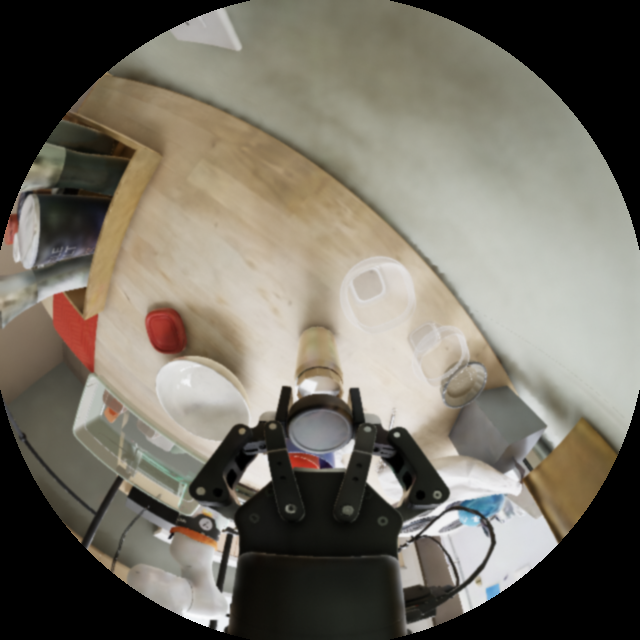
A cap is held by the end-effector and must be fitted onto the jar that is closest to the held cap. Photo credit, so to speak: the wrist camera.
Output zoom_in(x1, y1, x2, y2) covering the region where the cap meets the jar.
zoom_in(270, 340, 380, 450)
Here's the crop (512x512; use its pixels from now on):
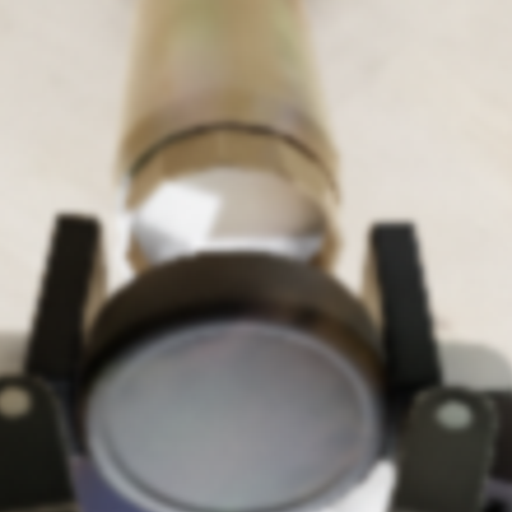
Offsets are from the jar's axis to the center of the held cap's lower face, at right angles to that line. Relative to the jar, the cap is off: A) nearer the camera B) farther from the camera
A
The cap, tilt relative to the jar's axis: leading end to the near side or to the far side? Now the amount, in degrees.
8° to the far side
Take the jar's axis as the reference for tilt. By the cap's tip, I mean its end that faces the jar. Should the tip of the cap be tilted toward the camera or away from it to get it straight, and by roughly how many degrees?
Toward the camera, 8°
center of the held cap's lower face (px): (233, 369)
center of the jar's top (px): (229, 254)
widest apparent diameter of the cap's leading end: 301 px
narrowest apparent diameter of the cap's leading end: 231 px
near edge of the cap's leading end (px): (230, 242)
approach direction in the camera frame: [-0.02, -0.34, 0.94]
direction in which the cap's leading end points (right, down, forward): [-0.03, -0.21, 0.98]
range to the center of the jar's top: 19.9 cm
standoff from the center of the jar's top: 33.6 mm
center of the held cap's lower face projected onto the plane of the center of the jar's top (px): (230, 242)
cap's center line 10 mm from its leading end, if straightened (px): (234, 414)
